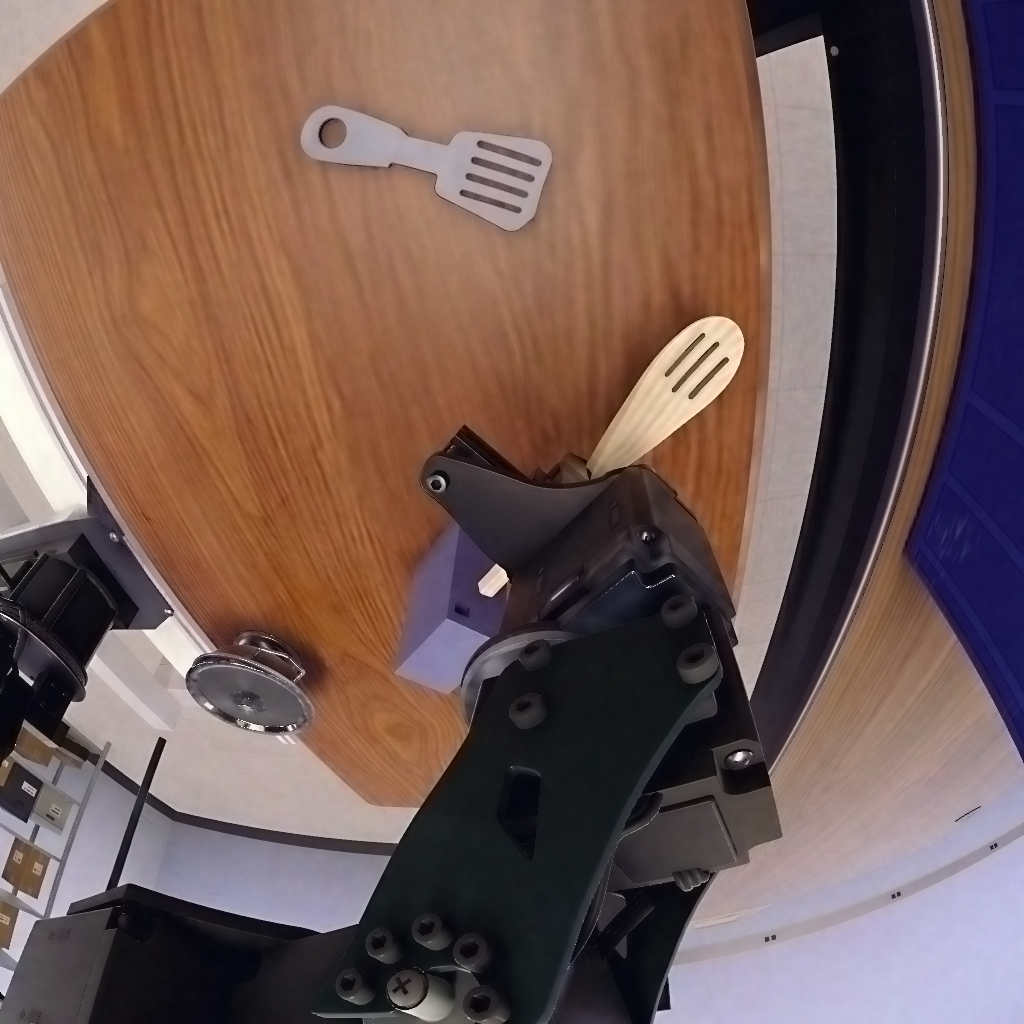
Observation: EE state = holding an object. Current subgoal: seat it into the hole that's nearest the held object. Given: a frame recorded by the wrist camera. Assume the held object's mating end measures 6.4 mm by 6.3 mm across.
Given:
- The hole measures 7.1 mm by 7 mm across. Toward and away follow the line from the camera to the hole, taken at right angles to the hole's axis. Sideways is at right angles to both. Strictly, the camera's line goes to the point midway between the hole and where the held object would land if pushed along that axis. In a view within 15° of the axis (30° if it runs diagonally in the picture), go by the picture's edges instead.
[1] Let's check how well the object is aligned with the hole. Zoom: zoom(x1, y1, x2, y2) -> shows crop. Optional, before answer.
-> zoom(430, 530, 530, 630)
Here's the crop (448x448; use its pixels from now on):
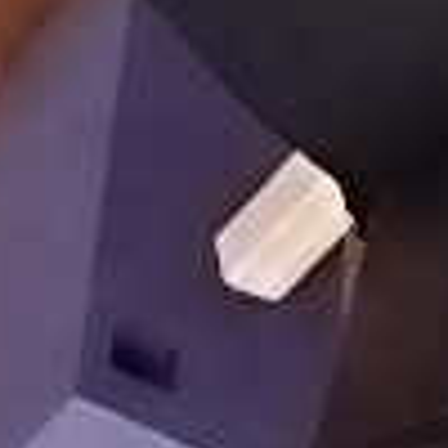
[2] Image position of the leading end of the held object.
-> x=243, y=271
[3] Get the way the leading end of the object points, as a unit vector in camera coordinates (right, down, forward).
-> [-0.61, 0.68, 0.41]
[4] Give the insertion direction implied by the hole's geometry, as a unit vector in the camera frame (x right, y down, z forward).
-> [-0.58, 0.65, 0.50]
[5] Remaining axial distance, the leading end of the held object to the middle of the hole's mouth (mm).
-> 9.7 mm
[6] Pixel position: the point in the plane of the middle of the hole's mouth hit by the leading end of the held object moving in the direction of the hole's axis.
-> x=189, y=327
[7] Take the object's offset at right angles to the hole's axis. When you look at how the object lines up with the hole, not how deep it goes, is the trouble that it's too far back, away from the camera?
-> Yes
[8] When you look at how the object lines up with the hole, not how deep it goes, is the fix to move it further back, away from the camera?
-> No
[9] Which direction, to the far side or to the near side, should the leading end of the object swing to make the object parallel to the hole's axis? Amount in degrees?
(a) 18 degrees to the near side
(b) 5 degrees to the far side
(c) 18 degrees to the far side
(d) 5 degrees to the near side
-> b
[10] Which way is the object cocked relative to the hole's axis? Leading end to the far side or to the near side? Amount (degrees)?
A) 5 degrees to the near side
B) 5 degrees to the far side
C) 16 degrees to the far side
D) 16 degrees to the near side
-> A
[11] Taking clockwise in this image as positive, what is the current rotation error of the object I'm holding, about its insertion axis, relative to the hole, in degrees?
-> -9°
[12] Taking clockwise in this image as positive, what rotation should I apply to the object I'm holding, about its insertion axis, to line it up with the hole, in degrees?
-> +9°
